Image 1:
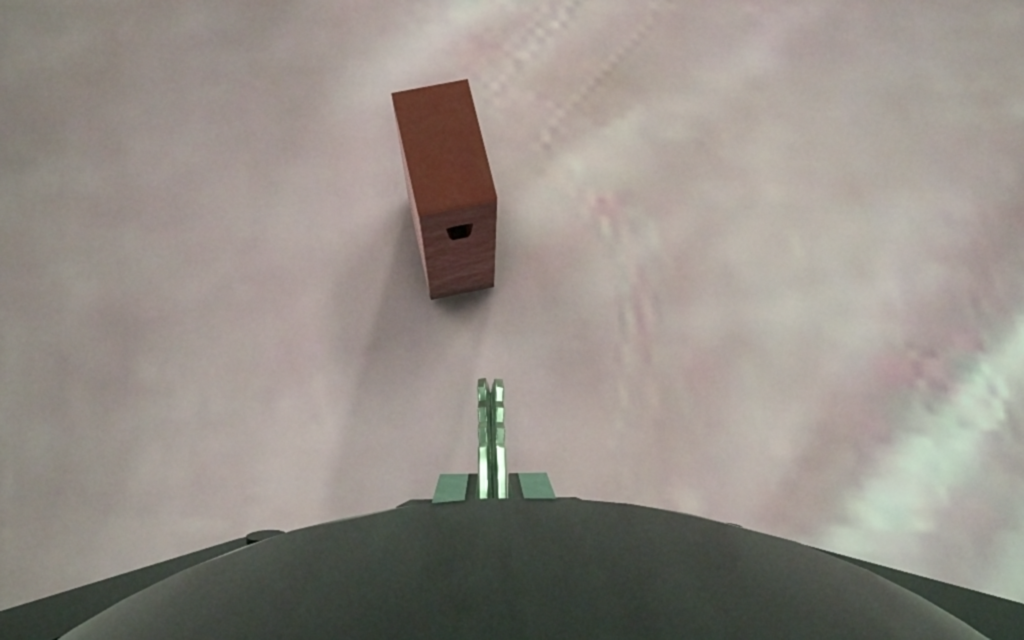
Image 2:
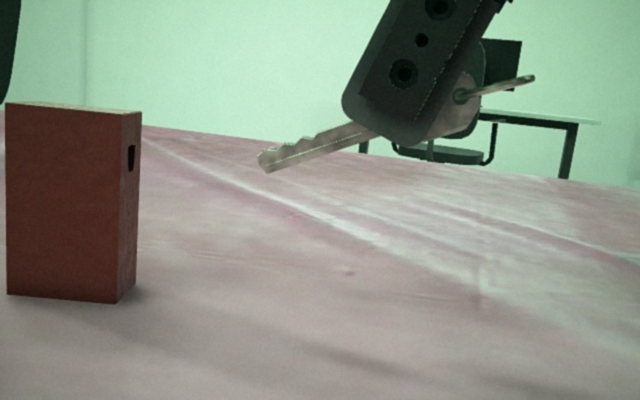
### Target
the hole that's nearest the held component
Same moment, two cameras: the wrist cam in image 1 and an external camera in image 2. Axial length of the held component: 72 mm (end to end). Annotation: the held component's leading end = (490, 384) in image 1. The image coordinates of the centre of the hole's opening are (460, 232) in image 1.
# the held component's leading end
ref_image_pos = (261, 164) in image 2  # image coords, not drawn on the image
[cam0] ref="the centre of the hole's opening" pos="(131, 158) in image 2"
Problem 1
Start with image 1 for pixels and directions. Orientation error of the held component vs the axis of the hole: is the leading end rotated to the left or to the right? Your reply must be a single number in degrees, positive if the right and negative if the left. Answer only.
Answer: 9

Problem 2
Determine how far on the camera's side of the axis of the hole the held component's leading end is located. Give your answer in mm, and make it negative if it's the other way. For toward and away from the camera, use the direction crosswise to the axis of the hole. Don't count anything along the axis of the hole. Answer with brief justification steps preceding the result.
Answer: Image 1: leading end at (490, 384), hole at (460, 232)
Image 2: leading end at (261, 164), hole at (131, 158)
Let g be the gap along the axis, d the offset away from image 1's camera, and s the offset to the right in image 1
s ≈ -1.0 mm
In image 1 it looks 31.2 mm out along the axis: 0.92 g + 0.4 d = 31.2
In image 2 it looks -1.8 mm across the axis (down is positive): 0.97 d - 0.22 s = -1.8
Solving: g = 34.8 mm, d = -2.1 mm
Answer: 2.1

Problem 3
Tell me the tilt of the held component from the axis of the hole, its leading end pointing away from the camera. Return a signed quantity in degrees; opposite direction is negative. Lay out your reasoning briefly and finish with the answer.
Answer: If it were straight, the held component would be seen about 76° from end-on
It's seen about 50° from end-on
Its rear end leans 76 - 50 = 26° nearer to the camera, so its leading end points further from the camera
Answer: 26

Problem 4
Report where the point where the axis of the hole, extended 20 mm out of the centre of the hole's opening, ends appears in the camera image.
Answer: (480, 318)

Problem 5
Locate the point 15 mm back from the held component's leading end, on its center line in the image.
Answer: (491, 444)

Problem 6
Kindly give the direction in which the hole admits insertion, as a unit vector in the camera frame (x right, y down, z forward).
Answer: [-0.23, -0.93, 0.30]

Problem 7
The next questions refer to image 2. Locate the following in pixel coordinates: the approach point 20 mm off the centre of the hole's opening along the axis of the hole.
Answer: (205, 165)

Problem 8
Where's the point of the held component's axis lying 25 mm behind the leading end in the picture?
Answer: (348, 134)

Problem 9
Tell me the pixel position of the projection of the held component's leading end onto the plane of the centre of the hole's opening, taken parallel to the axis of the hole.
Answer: (130, 151)

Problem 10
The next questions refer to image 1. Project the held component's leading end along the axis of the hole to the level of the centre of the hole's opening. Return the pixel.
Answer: (454, 229)

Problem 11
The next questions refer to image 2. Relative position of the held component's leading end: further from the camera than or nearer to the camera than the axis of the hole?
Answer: Nearer

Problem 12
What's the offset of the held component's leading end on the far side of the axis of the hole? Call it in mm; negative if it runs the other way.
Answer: -1.5
